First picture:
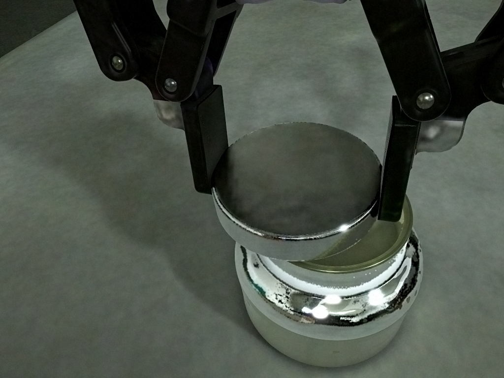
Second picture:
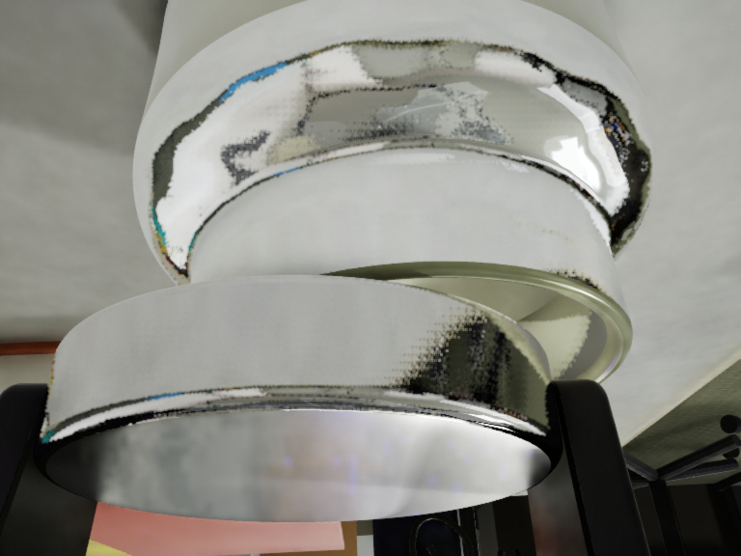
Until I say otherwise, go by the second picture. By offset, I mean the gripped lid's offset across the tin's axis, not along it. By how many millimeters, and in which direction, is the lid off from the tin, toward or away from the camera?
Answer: 1.3 mm toward the camera
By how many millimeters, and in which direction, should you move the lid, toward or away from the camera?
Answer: 1.3 mm away from the camera
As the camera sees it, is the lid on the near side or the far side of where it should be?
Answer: the near side
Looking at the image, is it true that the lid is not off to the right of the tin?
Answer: Yes
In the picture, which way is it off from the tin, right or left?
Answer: left
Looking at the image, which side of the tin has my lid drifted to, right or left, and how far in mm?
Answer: Left, 13.5 mm
